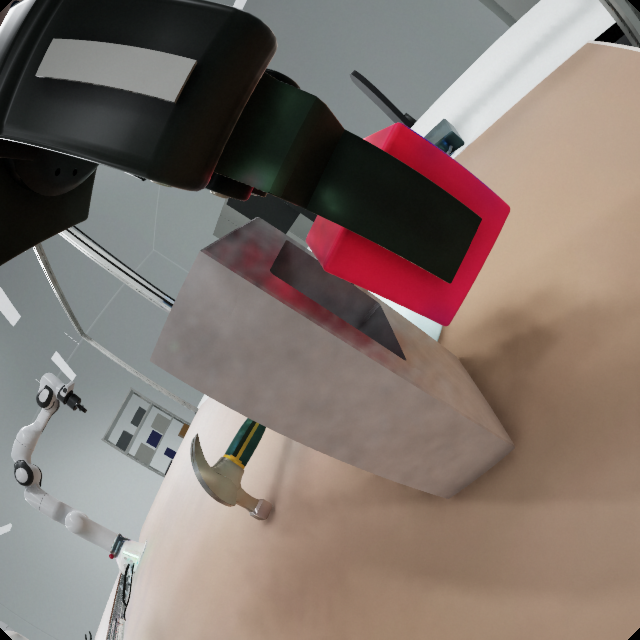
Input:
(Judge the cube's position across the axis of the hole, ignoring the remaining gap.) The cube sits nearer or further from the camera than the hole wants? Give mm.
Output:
Further, 2.5 mm.

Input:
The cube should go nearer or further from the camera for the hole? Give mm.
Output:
Nearer, 2.5 mm.

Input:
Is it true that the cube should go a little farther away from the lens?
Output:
No

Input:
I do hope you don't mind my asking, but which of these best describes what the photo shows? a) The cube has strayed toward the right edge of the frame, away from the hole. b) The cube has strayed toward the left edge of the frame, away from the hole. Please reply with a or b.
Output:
a

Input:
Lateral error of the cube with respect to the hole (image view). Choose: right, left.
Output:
Right

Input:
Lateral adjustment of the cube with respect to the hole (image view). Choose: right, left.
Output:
Left

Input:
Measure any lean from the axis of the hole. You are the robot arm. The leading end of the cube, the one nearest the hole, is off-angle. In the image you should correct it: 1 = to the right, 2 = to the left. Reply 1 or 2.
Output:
2

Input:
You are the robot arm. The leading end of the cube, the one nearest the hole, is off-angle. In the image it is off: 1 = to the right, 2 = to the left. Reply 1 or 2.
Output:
1

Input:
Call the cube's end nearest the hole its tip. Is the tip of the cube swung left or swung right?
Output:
It's swung right.

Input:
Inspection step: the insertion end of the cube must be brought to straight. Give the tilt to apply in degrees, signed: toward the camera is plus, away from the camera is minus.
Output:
-2°
